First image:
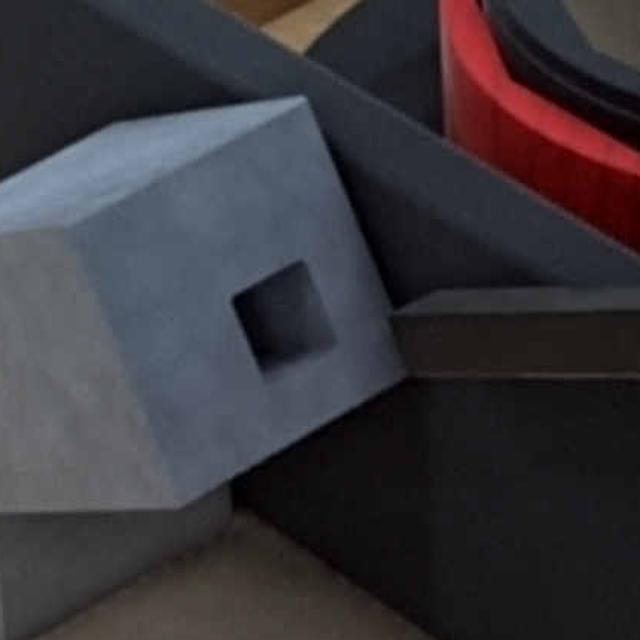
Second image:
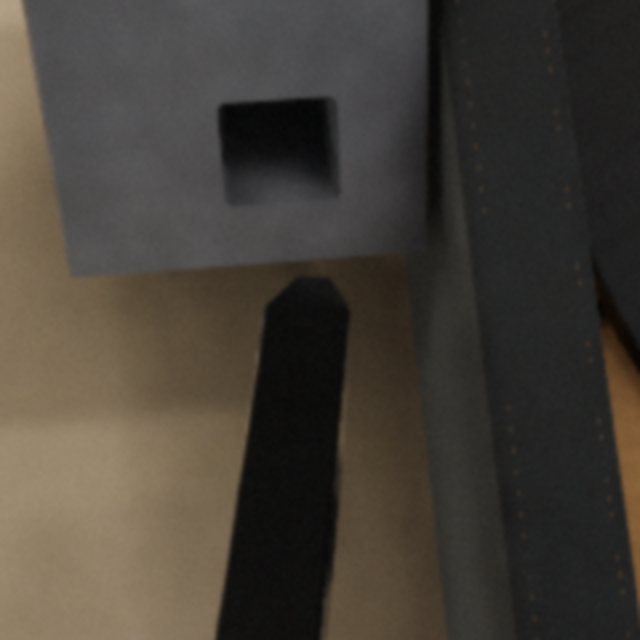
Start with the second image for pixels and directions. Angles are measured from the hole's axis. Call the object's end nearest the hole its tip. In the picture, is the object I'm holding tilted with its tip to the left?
No

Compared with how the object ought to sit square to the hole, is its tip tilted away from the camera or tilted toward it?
Away from the camera

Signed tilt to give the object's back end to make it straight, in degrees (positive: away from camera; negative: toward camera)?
+2°

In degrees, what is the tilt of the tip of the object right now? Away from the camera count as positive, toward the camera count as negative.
+2°

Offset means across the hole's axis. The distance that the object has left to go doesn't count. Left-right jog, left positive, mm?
1.1 mm

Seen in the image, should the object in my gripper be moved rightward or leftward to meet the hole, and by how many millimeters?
Leftward, 1.1 mm

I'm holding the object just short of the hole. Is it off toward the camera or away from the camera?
It's off away from the camera.
